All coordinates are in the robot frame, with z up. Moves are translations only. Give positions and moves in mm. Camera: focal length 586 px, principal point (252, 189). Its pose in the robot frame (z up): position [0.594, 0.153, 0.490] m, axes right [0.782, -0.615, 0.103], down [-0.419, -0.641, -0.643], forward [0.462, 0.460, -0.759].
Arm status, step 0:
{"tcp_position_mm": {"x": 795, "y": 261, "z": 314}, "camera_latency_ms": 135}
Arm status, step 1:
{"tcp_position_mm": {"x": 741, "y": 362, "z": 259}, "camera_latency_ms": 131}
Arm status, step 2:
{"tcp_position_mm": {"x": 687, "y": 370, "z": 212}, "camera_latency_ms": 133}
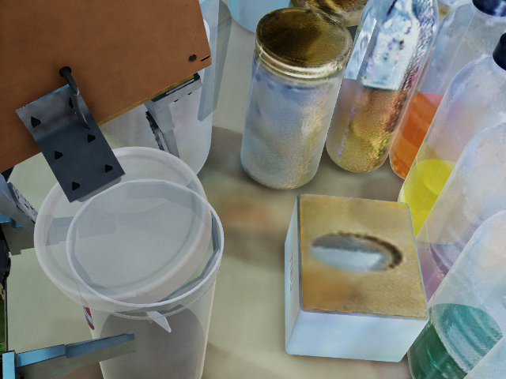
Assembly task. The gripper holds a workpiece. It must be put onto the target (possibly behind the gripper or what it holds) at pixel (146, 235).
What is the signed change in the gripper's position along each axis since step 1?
{"x": -54, "y": 8, "z": -47}
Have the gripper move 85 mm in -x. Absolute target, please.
{"x": 602, "y": 370, "z": 212}
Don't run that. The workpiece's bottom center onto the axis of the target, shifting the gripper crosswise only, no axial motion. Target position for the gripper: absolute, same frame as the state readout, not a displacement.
{"x": 700, "y": 373, "z": 212}
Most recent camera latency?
133 ms
